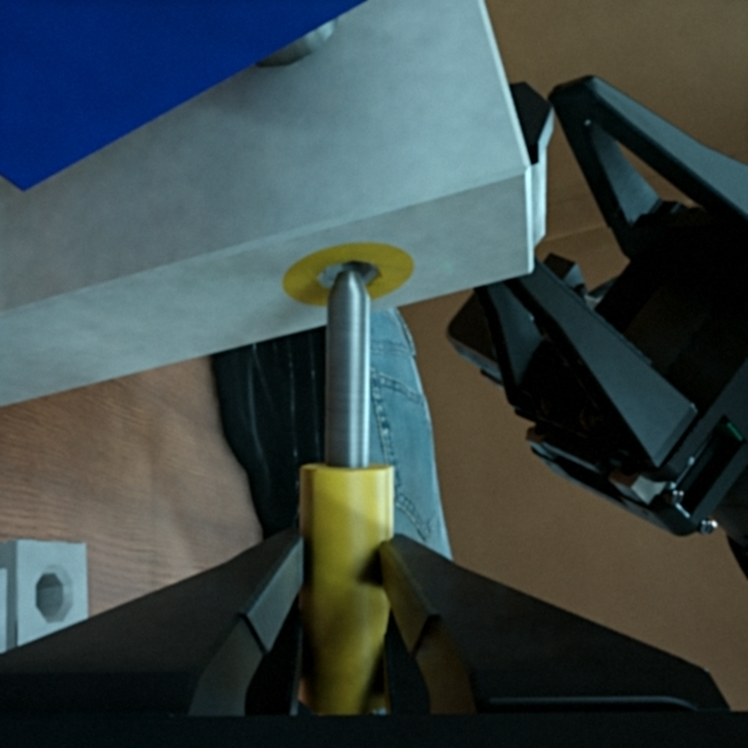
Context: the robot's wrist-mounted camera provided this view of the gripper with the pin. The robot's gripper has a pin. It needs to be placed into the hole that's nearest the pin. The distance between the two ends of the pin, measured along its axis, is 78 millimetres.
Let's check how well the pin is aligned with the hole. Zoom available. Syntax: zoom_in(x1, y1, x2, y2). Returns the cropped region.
zoom_in(250, 240, 480, 470)
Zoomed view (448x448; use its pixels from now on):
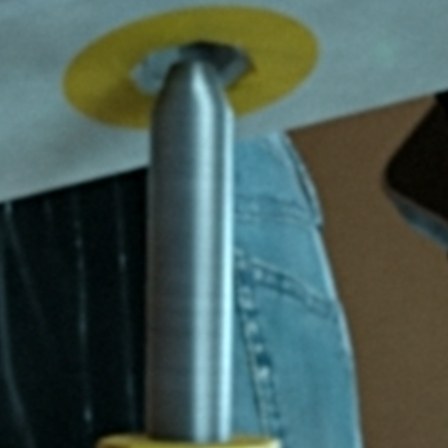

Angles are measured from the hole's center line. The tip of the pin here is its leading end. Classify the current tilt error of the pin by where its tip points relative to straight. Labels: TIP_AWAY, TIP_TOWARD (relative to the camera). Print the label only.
TIP_TOWARD

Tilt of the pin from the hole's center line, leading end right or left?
Right

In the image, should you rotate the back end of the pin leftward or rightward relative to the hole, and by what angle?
Rightward, 10.1°

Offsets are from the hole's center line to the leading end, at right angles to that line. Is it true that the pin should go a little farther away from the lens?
Yes

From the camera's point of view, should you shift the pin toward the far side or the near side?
The far side
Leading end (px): (191, 63)
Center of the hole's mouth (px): (191, 72)
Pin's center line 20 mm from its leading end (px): (189, 269)
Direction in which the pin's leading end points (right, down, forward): [0.00, -1.00, 0.05]
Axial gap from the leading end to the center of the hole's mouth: 0.1 cm
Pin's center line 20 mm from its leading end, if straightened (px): (224, 257)
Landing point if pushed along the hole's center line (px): (188, 51)
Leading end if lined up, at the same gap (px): (193, 84)
